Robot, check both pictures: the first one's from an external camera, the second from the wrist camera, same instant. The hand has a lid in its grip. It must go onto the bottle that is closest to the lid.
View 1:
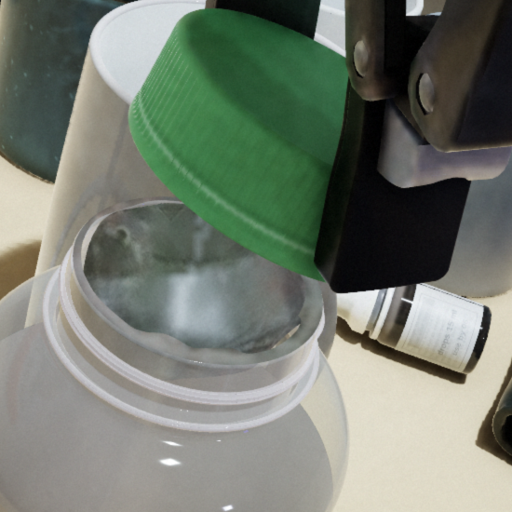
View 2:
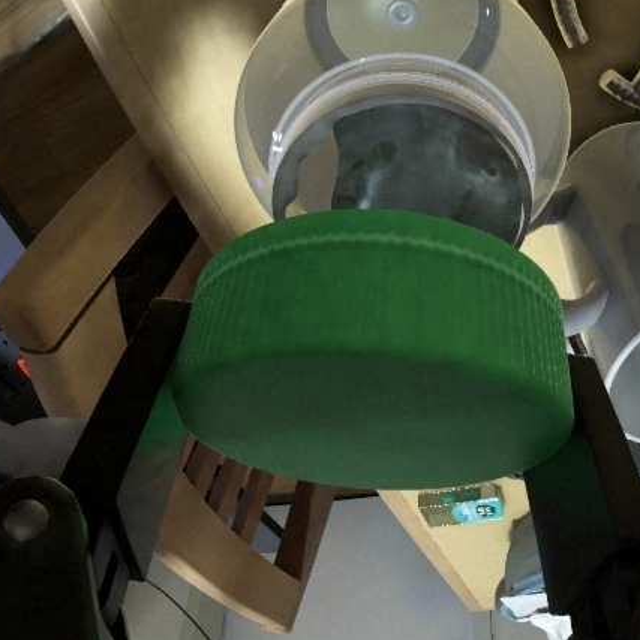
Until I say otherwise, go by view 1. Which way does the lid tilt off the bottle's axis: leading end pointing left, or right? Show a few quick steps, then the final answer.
Leading end at (273,182)
10 mm back along its center line: (300,138)
If it were straight, that would be at (288,137)
The difference has a component of 11.5 px right
At about 5.61 px/mm, that's 11.5 / 5.61 = 2.0 mm
Its back end leans asin(2.0 / 10) = 12° that way, so its leading end points left
So: left

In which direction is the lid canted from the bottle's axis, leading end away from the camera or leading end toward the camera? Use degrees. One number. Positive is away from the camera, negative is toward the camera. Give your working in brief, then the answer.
If it were straight, the lid would be seen about 58° from end-on
It's seen about 67° from end-on
Its back end leans 67 - 58 = 9° away from the camera, so its leading end points toward the camera
So: -9

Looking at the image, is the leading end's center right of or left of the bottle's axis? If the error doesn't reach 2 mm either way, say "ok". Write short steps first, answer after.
Leading end at (273,182), bottle at (200,274)
Gap along the axis ≈ 23.3 mm
Pushed straight on, it lands at (239,282)
Its miss has a component of 39.7 px right
Scale that way ≈ 5.32 px/mm
Offset = 39.7 / 5.32 = 7.5 mm
So: right

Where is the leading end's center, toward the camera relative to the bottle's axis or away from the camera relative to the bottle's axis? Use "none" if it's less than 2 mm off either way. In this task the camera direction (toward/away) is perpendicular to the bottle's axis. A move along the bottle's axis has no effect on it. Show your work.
View 1: leading end at (273,182), bottle at (200,274)
View 2: leading end at (377,330), bottle at (401,214)
Let g be the gap along the axis, d the offset away from view 1's camera, and s the offset to the right in view 1
s ≈ 7.5 mm
In view 1 it looks 19.5 mm out along the axis: 0.8 g + 0.6 d - 0.01 s = 19.5
In view 2 it looks -3.7 mm across the axis (right is positive): 0.76 d - 0.65 s = -3.7
Solving: g = 23.3 mm, d = 1.5 mm
So: none

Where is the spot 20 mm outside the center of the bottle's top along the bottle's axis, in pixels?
(227,188)

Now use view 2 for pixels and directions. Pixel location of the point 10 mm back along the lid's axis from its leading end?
(373,387)

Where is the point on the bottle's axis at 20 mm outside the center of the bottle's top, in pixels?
(400,286)

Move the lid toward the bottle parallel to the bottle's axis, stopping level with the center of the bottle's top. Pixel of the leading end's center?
(382,243)

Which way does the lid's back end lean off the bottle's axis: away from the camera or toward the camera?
away
